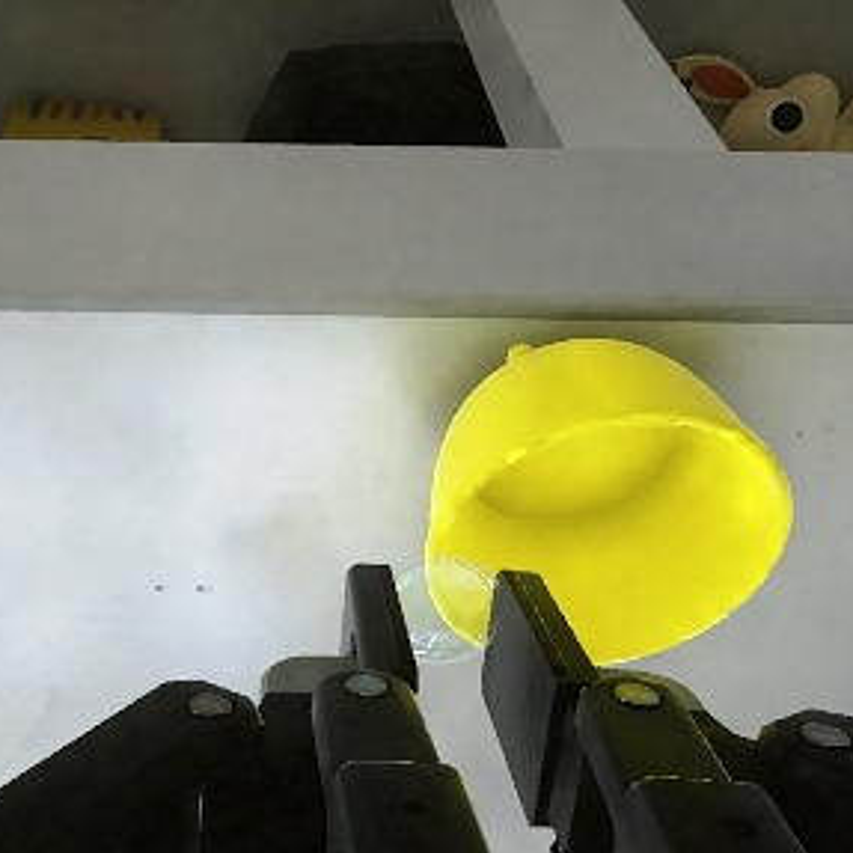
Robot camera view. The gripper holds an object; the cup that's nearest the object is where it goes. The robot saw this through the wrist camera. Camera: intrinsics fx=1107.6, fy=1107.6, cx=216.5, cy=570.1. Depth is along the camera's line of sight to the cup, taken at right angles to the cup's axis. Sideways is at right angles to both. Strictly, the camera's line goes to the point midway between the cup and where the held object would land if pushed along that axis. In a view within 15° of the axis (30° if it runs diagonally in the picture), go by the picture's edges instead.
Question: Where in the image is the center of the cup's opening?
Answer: [605, 555]
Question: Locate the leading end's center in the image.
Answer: [437, 599]
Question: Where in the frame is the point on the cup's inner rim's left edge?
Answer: [441, 594]
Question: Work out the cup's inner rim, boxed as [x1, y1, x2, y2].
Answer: [440, 423, 780, 662]
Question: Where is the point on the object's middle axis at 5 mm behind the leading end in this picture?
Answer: [440, 619]
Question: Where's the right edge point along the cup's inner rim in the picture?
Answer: [781, 513]
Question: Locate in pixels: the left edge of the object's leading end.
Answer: [378, 613]
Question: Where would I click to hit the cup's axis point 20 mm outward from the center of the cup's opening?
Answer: [635, 646]
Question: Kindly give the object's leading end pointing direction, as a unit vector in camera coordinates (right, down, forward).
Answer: [0.05, -0.60, 0.80]
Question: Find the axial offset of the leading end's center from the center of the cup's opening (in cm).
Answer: 1.5
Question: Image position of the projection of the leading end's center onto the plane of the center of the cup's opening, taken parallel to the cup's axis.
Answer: [425, 533]
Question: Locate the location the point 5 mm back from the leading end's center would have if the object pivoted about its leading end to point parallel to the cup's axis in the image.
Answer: [441, 623]
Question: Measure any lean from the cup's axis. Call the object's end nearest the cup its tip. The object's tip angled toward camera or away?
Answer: away
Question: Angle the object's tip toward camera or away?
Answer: toward
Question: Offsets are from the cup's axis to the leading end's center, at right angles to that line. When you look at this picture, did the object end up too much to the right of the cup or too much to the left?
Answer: left
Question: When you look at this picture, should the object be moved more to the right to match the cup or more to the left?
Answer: right
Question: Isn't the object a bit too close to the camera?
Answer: Yes
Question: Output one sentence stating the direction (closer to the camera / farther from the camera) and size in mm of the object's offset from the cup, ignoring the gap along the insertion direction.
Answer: The object is 15 mm closer to the camera.
